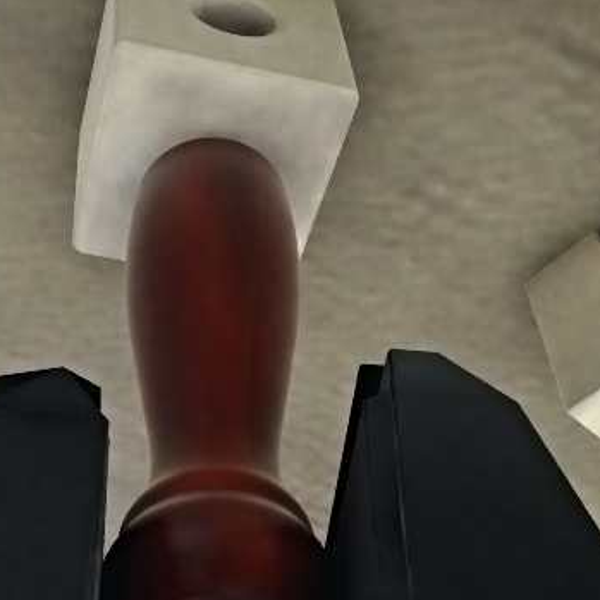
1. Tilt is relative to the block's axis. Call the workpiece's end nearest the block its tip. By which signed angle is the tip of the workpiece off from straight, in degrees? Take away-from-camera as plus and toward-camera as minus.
+4°
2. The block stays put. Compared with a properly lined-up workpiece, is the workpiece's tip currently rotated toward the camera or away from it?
The tip is rotated 4° away from the camera.
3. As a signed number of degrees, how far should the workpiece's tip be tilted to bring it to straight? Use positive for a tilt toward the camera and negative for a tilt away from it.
+4°
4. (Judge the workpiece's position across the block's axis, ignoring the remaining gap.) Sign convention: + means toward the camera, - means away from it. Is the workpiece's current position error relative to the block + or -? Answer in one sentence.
The error is -.
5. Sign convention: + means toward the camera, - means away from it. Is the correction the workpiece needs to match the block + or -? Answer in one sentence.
The correction is +.
